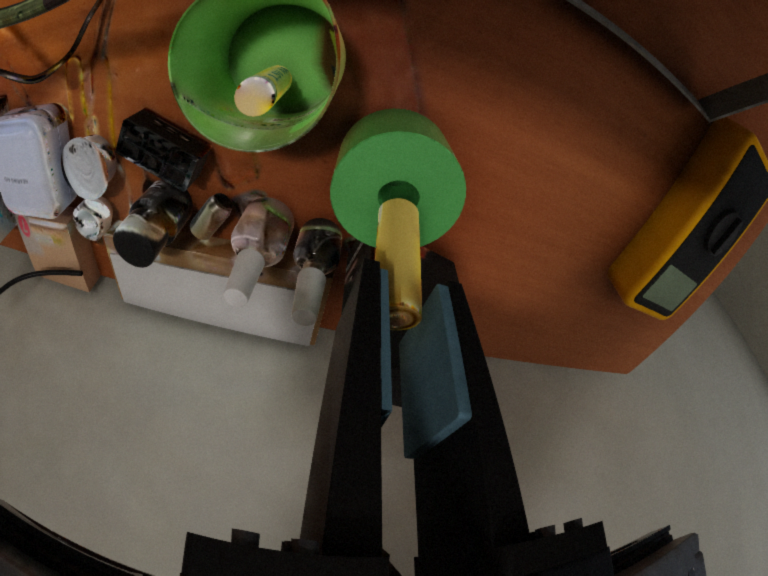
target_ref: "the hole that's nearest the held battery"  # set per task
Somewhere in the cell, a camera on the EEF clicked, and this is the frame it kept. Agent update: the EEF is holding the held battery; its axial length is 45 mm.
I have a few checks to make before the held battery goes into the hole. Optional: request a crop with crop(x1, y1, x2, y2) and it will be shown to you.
crop(280, 110, 530, 360)
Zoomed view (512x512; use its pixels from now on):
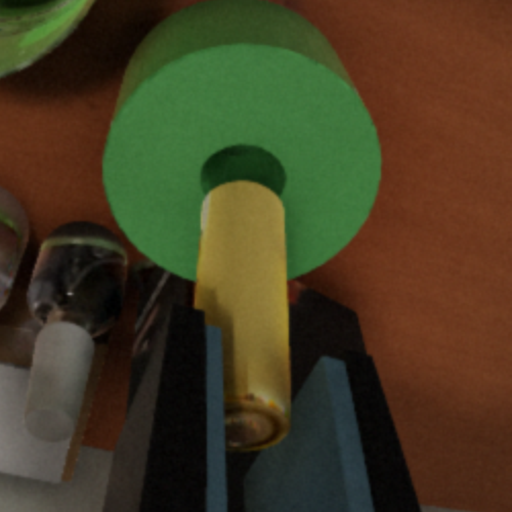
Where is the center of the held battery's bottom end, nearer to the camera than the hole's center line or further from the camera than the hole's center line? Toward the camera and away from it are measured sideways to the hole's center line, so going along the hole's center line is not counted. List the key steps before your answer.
Leading end at [243, 207], hole at [243, 178]
Gap along the axis ≈ 17.6 mm
Pushed straight in, it lands at [238, 161]
Its miss has a component of 17.2 px nearer to the camera
Scale that way ≈ 4.43 px/mm
Offset = 17.2 / 4.43 = 3.9 mm
Answer: nearer
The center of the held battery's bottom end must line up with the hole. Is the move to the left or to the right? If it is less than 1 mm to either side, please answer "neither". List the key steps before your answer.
Leading end at [243, 207], hole at [243, 178]
Gap along the axis ≈ 17.6 mm
Pushed straight in, it lands at [238, 161]
Its miss has a component of 3.0 px to the left
Scale that way ≈ 5.07 px/mm
Offset = 3.0 / 5.07 = 0.6 mm
Answer: neither
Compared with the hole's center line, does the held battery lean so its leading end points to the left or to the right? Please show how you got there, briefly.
Leading end at [243, 207]
30 mm back along its center line: [239, 342]
If it were straight, that would be at [253, 317]
The difference has a component of 16.9 px to the left
At about 6.97 px/mm, that's 16.9 / 6.97 = 2.4 mm
Its rear end leans asin(2.4 / 30) = 5° that way, so its leading end points to the right
Answer: right
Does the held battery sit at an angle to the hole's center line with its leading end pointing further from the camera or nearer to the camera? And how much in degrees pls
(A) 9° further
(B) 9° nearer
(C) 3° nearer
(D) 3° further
B
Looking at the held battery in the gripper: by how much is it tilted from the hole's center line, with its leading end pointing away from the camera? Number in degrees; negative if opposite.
-9
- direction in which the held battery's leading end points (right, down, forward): [0.05, -0.81, 0.59]
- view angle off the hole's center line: 29°
